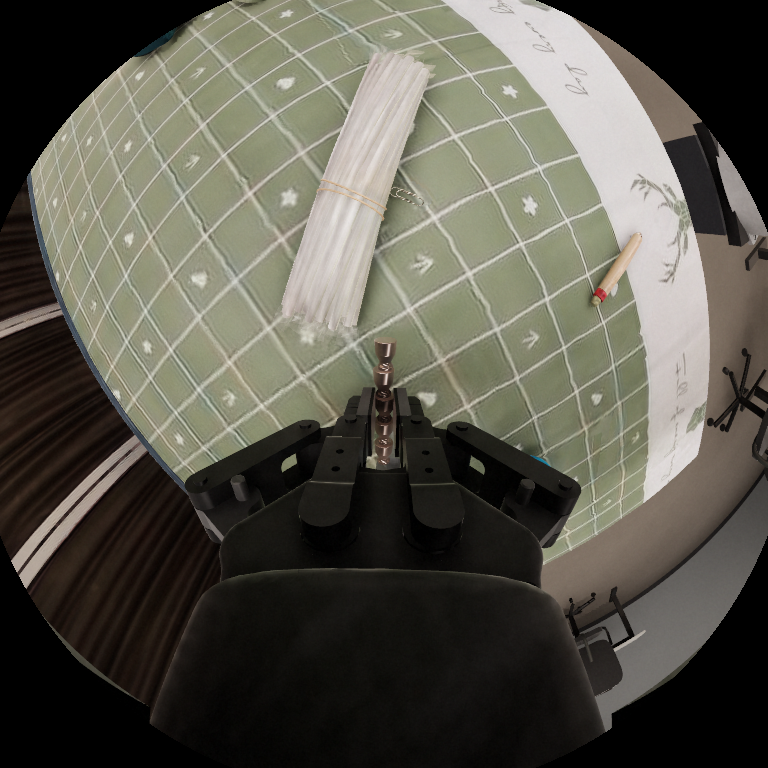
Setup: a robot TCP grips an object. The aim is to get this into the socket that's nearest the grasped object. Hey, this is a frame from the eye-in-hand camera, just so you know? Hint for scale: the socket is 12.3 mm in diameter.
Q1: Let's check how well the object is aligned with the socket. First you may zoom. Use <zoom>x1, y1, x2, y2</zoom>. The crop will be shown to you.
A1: <zoom>340, 370, 450, 480</zoom>
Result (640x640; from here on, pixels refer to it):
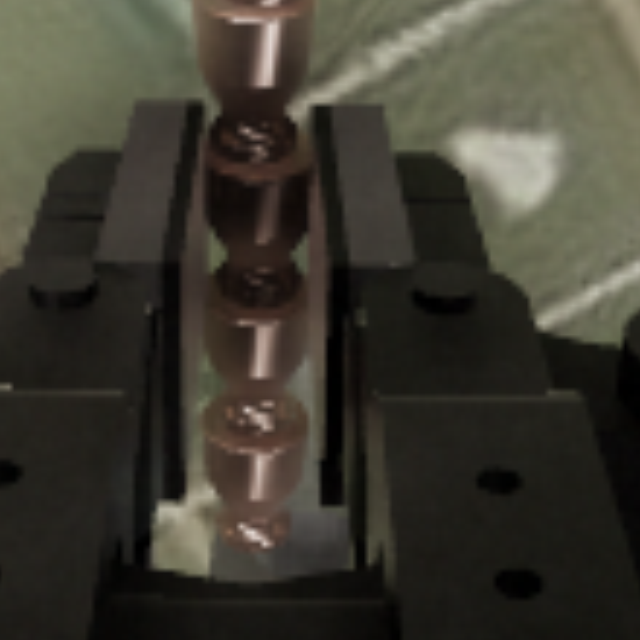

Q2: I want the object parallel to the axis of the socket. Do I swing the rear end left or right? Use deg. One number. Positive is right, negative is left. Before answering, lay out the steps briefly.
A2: Leading end at [253, 531]
50 mm back along its center line: [257, 126]
If it were straight, that would be at [215, 118]
The difference has a component of 41.9 px right
At about 10.57 px/mm, that's 41.9 / 10.57 = 4.0 mm
Its rear end leans asin(4.0 / 50) = 5° that way, so its leading end points left
So: -5

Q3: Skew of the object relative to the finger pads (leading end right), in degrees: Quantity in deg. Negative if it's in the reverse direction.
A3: 0
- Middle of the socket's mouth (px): [307, 543]
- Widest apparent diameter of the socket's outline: 110 px
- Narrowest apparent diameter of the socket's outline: 68 px
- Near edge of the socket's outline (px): [311, 578]
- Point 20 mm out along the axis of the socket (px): [297, 397]
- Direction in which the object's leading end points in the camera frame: [-0.01, 0.90, 0.43]
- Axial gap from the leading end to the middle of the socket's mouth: 3.7 mm
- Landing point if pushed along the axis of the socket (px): [256, 557]
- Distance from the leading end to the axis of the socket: 6.1 mm
